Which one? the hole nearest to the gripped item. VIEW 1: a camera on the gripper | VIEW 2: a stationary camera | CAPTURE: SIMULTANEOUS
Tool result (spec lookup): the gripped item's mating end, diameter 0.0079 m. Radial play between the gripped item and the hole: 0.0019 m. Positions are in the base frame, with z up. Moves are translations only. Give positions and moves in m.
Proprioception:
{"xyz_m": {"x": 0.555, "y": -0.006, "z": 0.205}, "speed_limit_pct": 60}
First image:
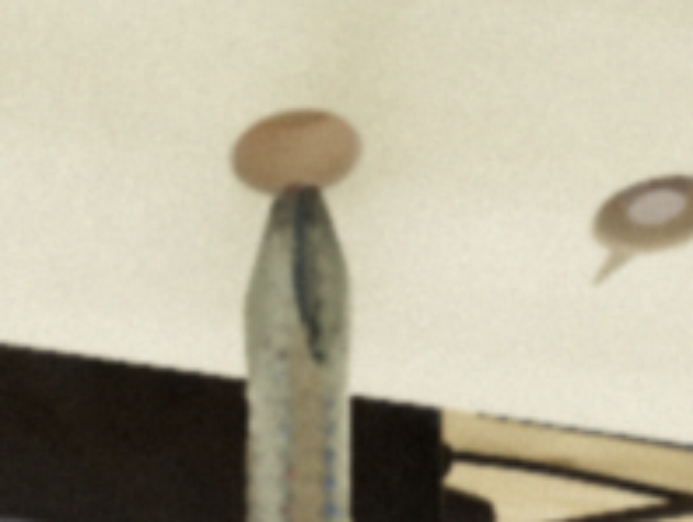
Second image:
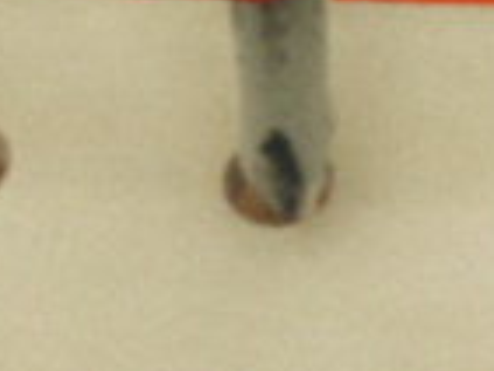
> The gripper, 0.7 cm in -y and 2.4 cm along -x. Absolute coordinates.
{"x": 0.531, "y": -0.013, "z": 0.205}
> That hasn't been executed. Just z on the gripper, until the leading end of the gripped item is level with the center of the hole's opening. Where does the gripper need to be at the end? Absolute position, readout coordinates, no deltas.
{"x": 0.555, "y": -0.006, "z": 0.204}
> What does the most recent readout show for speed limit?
60%
